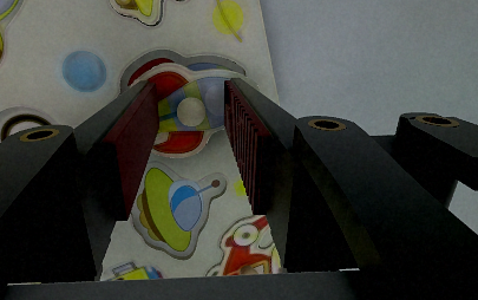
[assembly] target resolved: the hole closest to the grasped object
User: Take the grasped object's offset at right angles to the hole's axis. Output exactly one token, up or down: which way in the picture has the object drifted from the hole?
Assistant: down

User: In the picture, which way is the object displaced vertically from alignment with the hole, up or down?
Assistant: Down

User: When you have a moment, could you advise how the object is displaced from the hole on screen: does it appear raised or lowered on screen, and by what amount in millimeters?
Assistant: Lowered, 5 mm

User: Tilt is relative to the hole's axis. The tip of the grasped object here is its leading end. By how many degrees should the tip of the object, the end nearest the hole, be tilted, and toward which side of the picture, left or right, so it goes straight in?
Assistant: 9° to the left

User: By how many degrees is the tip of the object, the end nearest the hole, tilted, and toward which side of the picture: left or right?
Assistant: 9° to the right

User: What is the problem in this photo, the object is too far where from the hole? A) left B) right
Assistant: B

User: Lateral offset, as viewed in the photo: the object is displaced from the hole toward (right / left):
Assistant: Right

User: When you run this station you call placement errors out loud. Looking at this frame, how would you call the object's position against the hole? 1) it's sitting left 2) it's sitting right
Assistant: 2
